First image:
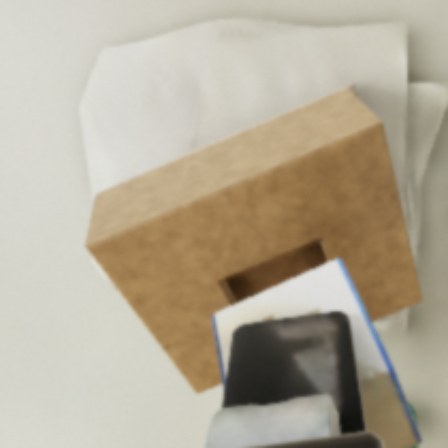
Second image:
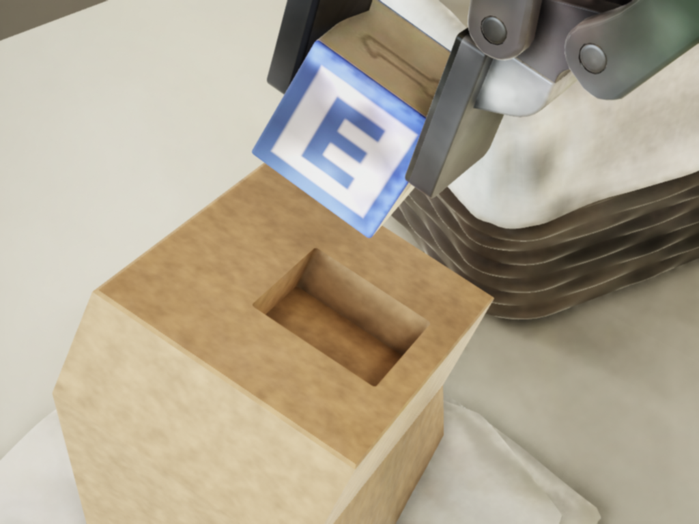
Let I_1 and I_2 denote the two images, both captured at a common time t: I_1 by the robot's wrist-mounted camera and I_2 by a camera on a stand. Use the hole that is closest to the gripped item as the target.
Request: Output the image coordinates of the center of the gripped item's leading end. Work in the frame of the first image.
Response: (298, 325)
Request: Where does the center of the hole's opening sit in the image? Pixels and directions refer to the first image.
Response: (287, 298)
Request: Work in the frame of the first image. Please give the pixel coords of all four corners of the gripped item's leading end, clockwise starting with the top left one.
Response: (209, 313), (339, 255), (373, 336), (264, 383)
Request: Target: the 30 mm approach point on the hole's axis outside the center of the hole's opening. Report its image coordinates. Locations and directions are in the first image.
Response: (312, 372)
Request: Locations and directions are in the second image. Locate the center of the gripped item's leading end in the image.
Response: (337, 168)
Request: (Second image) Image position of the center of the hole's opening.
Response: (343, 314)
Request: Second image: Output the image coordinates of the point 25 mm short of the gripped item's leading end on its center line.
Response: (394, 78)
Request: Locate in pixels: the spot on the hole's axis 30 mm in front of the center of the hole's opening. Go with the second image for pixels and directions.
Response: (399, 208)
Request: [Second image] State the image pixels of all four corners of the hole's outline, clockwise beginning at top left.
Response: (251, 305), (315, 247), (431, 322), (374, 387)
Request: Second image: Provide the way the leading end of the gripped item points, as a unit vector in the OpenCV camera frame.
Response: [-0.45, 0.68, 0.58]
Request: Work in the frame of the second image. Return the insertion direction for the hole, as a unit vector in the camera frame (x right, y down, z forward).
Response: [-0.38, 0.74, 0.55]
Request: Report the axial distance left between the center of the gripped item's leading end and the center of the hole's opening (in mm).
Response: 29.2 mm
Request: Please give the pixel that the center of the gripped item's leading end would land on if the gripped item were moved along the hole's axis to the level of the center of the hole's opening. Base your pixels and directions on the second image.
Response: (287, 271)
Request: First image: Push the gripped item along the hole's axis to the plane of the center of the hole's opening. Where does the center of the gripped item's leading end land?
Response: (274, 256)
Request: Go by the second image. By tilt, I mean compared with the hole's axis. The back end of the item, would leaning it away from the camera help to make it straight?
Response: Yes
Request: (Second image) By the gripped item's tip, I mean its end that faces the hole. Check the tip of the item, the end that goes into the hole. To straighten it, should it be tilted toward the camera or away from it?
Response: Toward the camera
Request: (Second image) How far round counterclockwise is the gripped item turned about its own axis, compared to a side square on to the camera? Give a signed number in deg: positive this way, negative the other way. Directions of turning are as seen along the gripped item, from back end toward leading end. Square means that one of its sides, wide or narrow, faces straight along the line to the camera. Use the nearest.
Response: -7
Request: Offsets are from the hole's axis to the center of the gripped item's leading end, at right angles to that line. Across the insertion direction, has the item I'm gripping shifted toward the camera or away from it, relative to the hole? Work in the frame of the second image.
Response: It has shifted away from the camera.
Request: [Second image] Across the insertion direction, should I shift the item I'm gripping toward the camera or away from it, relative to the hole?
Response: I should shift it toward the camera.
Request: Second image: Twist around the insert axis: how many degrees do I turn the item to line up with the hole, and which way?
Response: 3°, clockwise
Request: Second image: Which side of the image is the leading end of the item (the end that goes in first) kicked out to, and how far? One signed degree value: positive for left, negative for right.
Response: 5°
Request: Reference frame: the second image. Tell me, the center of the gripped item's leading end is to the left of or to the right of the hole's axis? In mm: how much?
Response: left, 15.1 mm
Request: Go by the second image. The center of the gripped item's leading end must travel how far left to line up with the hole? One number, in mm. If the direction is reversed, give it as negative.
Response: -15.1
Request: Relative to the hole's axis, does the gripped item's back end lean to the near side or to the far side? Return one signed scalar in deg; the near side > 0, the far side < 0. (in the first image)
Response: -6
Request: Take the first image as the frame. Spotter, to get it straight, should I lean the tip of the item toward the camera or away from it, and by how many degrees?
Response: Away from the camera, 6°
